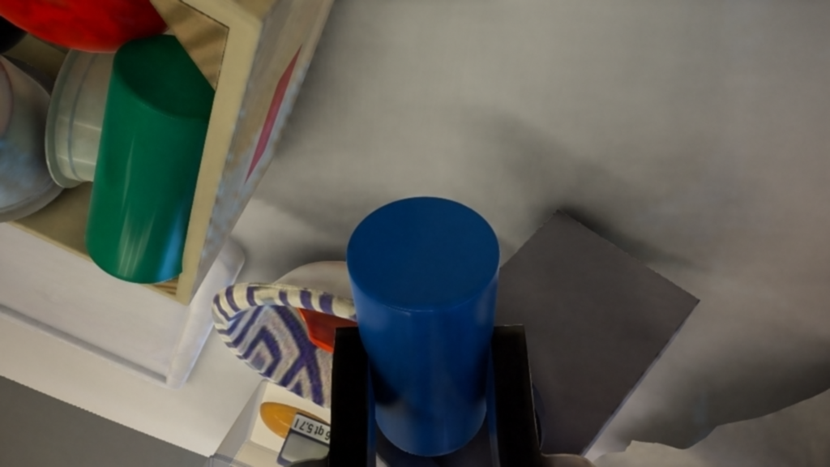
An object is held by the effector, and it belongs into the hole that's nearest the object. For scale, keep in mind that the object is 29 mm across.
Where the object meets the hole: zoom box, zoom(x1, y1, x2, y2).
zoom(250, 107, 610, 467)
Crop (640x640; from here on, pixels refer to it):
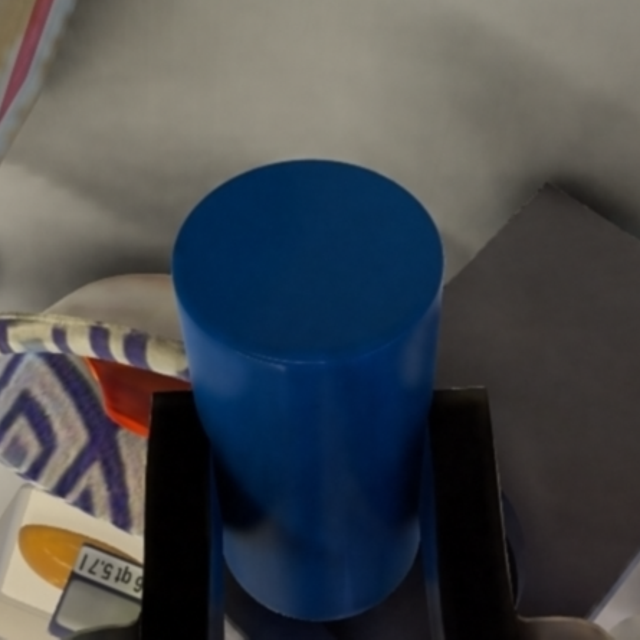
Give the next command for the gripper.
Swing the object's rear end 9 degrees closer to the camera, pivoting on its leading end. Move the object 13.3 mm right and 1.7 mm closer to the camera. Then guide it straight in.
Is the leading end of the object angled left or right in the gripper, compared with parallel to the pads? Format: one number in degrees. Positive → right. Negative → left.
1
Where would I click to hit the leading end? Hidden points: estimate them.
(319, 525)
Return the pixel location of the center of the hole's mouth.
(410, 550)
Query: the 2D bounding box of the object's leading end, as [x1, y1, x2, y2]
[220, 440, 419, 622]
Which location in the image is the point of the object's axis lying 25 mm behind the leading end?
(315, 431)
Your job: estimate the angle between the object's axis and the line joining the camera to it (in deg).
28
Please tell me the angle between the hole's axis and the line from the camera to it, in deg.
18
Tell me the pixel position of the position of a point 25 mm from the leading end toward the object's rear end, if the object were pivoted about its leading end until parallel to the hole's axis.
(312, 458)
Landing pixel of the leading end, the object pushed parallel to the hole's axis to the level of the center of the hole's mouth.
(321, 538)
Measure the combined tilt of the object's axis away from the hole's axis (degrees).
9
